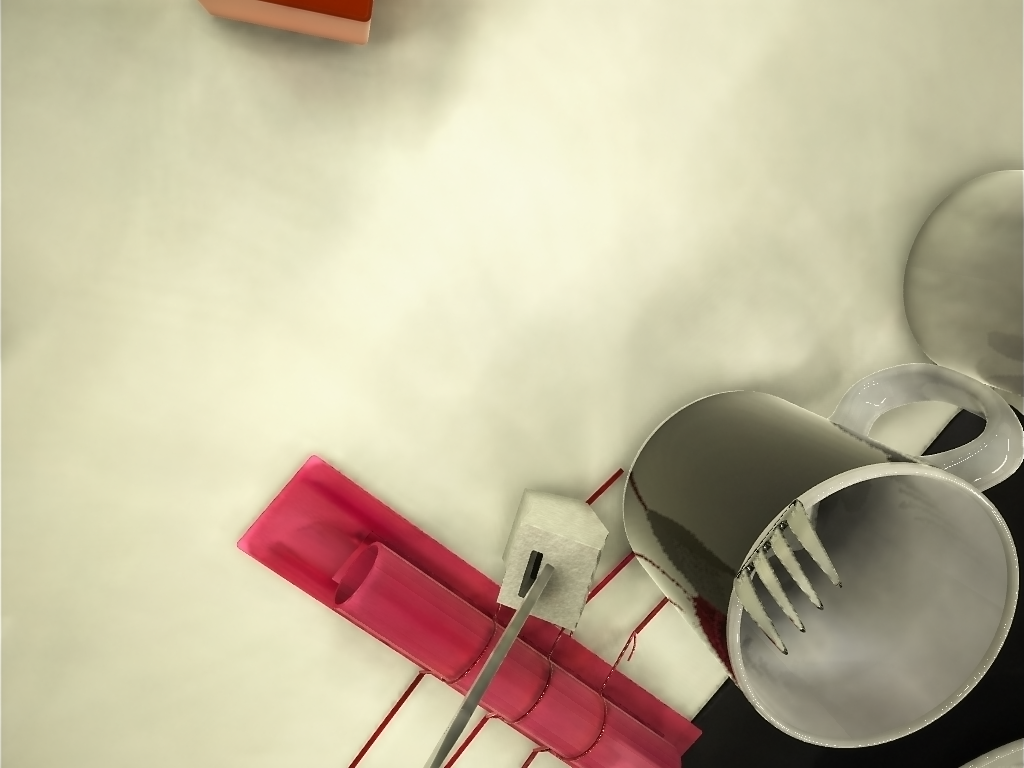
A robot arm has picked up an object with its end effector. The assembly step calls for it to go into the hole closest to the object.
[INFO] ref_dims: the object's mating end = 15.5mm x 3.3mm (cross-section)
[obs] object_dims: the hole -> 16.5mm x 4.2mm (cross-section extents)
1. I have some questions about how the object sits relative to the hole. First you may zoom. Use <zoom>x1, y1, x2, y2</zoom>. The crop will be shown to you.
<zoom>470, 500, 610, 640</zoom>
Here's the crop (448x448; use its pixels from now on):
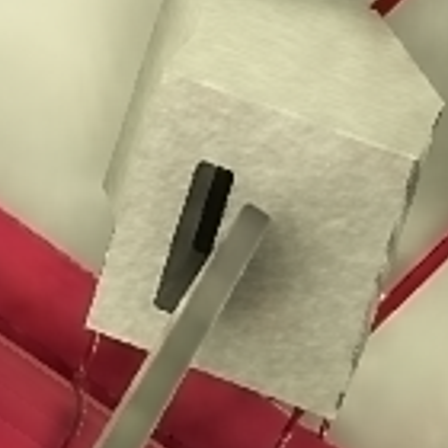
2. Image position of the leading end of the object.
[226, 259]
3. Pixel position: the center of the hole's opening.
[193, 239]
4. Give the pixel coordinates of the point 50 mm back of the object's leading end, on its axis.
[129, 425]
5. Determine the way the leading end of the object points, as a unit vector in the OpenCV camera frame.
[0.20, -0.06, 0.98]
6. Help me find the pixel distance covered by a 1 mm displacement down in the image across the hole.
9.6
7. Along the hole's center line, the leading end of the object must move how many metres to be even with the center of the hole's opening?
0.0005 m
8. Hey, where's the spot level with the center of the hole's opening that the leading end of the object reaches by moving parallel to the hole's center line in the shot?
[227, 258]
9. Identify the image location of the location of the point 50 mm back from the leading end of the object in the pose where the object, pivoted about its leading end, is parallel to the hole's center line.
[122, 426]
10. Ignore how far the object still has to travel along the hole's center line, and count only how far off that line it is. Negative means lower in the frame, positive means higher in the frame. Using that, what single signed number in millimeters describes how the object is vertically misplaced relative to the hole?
-1.7 mm
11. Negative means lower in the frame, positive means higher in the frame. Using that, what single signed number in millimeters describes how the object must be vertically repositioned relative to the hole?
+1.7 mm
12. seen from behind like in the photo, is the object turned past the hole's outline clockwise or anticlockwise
clockwise
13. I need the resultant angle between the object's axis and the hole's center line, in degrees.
1 degree
